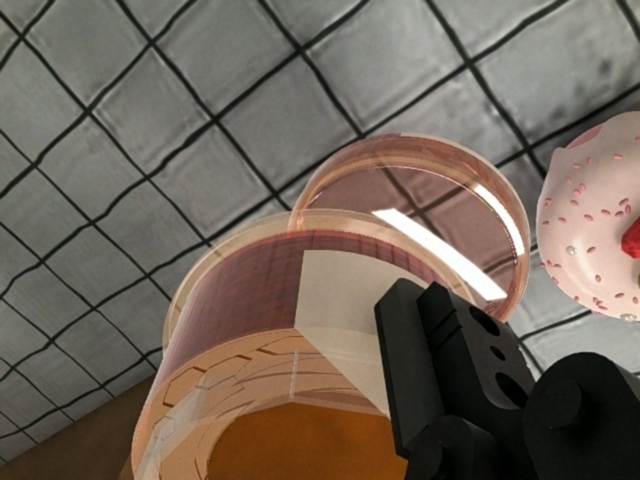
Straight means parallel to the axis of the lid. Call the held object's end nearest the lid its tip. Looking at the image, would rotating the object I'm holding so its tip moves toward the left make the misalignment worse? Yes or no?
Yes
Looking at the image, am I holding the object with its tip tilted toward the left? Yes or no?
Yes
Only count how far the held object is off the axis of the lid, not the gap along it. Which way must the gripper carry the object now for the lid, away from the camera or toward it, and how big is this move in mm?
Toward the camera, 8.2 mm.
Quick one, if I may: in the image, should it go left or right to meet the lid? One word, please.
right
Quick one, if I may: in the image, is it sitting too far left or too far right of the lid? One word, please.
left
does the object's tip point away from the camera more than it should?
yes
